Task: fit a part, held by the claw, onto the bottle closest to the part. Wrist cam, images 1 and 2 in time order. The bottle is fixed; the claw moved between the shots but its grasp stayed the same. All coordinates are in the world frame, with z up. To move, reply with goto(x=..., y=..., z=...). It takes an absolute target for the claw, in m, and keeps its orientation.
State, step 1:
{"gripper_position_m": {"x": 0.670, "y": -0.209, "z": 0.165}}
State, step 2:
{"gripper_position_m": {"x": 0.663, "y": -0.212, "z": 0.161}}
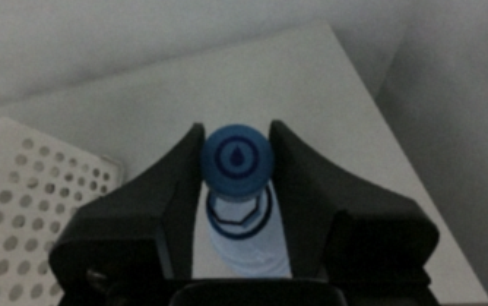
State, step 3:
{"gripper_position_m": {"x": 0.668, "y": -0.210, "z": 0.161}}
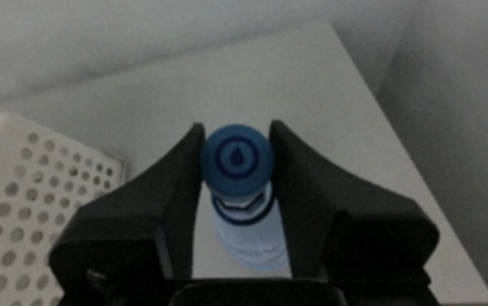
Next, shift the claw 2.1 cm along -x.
goto(x=0.647, y=-0.210, z=0.161)
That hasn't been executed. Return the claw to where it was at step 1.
goto(x=0.670, y=-0.209, z=0.165)
